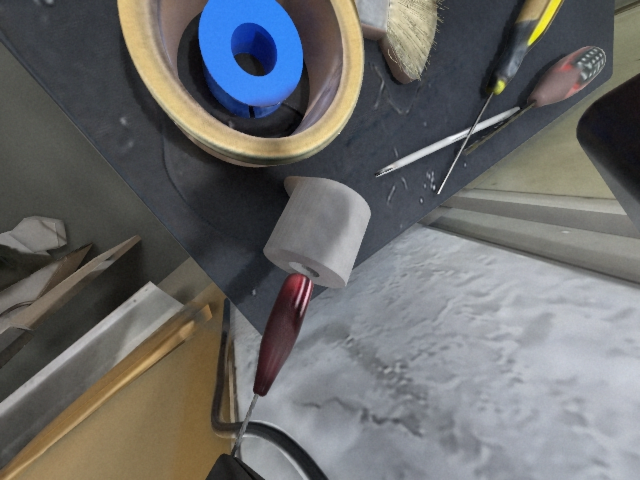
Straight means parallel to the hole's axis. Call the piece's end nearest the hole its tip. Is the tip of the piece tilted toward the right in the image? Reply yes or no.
no

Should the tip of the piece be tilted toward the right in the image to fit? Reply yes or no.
yes

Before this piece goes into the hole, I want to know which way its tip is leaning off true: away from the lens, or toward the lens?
Away from the lens
